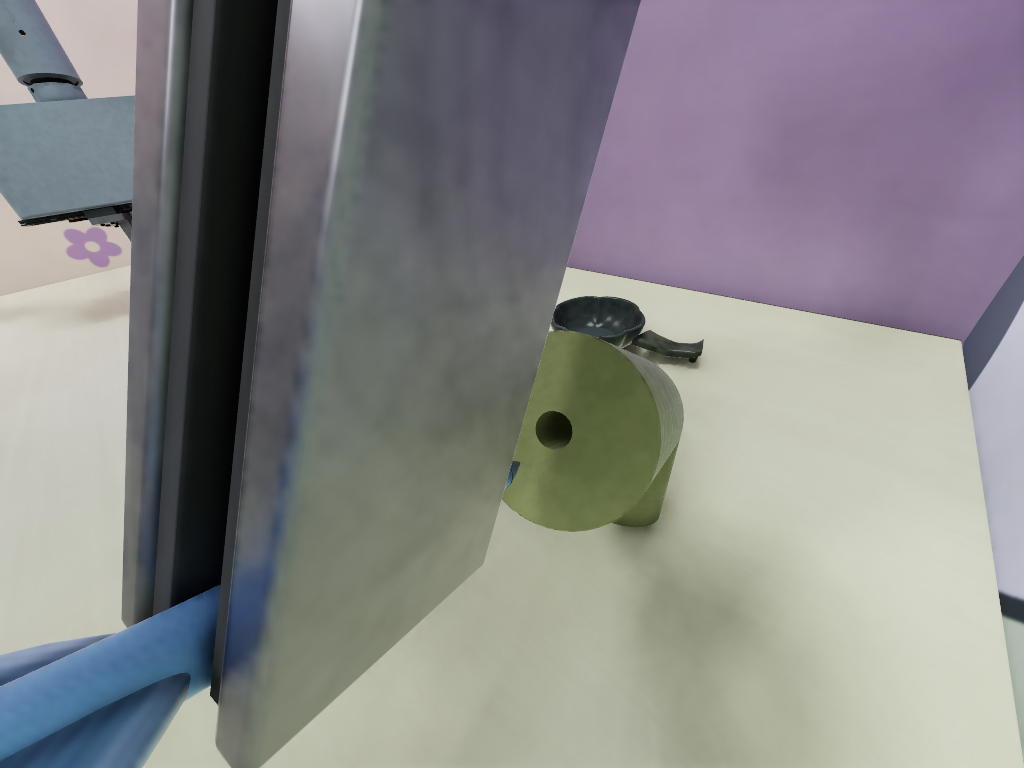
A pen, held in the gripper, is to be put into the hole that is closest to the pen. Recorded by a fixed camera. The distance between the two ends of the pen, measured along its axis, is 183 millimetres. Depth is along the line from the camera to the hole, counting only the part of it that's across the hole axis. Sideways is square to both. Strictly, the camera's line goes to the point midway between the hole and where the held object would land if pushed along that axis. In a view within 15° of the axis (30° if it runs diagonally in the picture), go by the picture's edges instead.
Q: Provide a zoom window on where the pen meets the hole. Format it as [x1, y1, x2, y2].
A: [480, 400, 610, 530]
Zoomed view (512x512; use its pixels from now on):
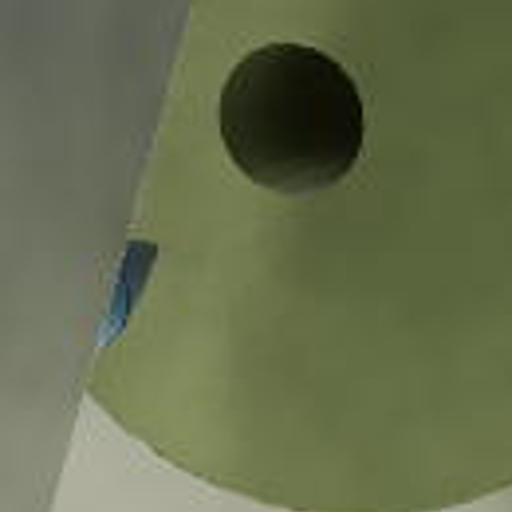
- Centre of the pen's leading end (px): [155, 247]

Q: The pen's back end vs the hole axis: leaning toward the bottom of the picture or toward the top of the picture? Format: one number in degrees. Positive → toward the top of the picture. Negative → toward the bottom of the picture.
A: -5
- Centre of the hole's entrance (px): [289, 119]
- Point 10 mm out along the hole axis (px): [215, 138]
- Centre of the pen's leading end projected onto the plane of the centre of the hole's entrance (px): [208, 227]

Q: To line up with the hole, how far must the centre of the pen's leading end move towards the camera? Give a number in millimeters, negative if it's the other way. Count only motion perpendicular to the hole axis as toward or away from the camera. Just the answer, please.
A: +7.3

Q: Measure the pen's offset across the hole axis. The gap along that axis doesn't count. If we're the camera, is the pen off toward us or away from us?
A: away from us
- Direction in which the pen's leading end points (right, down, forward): [0.44, -0.05, 0.89]
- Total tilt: 5 deg
